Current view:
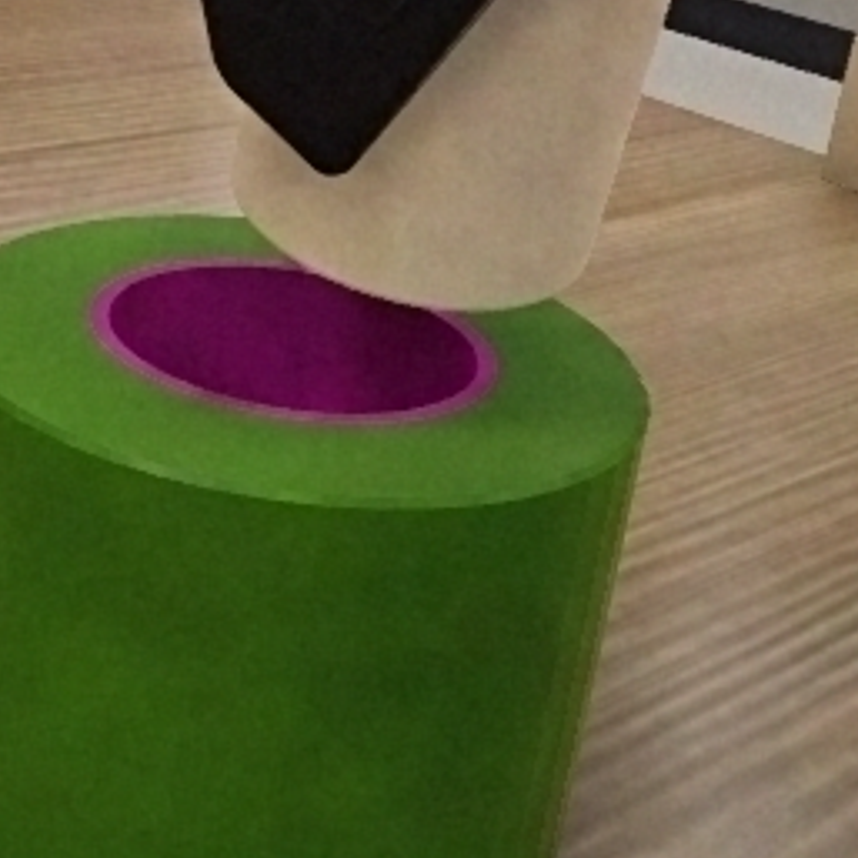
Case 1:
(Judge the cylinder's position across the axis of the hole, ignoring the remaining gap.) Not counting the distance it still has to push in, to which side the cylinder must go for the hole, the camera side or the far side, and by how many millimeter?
To the far side, 2.4 mm.
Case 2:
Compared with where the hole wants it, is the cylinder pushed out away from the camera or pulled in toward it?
Pulled in
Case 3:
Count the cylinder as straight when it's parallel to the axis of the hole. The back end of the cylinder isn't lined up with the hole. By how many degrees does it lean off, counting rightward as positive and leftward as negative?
+4°
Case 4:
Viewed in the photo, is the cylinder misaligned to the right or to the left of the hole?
Right
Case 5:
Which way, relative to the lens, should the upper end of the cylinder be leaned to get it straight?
Away from the lens
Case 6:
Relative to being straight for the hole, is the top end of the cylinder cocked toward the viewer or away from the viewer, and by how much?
Toward the viewer, 12°
